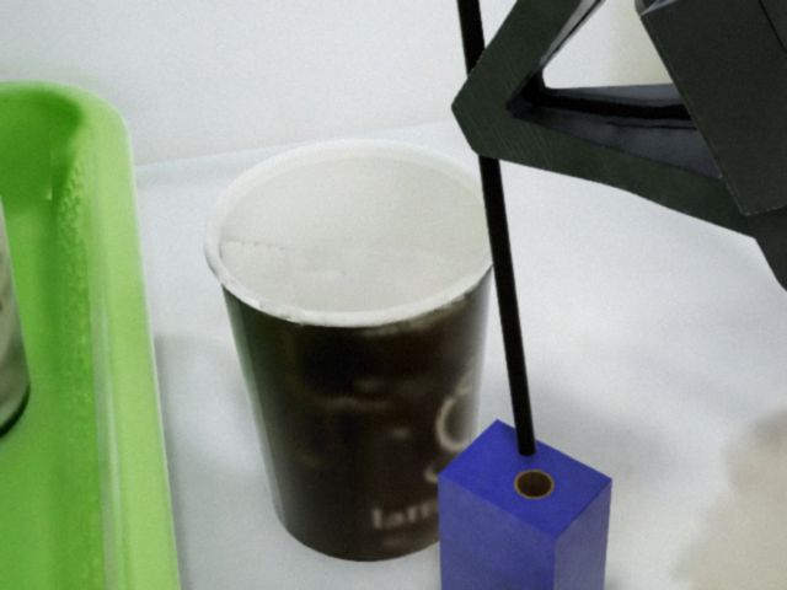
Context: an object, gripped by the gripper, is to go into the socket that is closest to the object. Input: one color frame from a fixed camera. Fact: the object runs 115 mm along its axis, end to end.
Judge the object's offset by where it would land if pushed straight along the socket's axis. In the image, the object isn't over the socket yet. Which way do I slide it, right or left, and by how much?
Right, 1.7 mm
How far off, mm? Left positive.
1.7 mm
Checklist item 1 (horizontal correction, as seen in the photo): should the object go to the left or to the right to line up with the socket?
Right
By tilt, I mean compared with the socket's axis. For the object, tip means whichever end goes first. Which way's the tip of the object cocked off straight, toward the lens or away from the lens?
Toward
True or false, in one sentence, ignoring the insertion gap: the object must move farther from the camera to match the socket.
False, it must not move farther from the camera.
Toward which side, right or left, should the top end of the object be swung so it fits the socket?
right
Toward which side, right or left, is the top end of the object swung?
left
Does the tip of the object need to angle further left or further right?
Further left
